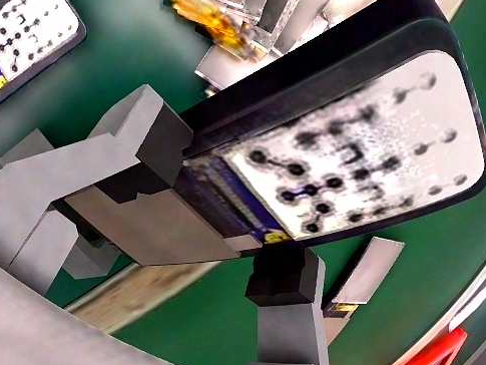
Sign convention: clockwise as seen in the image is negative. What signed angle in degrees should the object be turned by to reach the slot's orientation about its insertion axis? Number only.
-5
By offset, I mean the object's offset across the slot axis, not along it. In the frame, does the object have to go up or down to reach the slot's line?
It has to go up in the frame.
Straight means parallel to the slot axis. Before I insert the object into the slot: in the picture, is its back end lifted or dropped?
Dropped
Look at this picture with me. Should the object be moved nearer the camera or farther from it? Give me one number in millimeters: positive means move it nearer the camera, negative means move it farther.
-7 mm
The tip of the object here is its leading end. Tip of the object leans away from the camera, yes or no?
Yes
